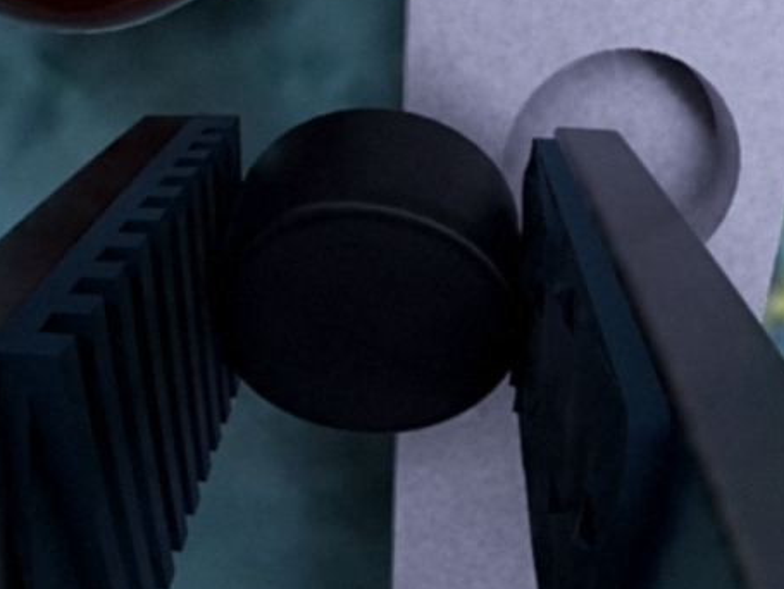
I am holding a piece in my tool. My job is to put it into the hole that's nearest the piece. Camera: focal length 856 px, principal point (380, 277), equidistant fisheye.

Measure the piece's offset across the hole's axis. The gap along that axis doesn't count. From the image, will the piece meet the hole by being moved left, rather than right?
No

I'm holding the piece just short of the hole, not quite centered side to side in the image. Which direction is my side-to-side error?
Leftward.

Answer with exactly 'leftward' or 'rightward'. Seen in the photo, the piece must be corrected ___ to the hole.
rightward

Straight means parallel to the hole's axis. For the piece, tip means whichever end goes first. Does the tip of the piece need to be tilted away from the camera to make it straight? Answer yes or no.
yes

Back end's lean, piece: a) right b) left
b

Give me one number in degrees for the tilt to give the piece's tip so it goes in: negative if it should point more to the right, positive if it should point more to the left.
+4°
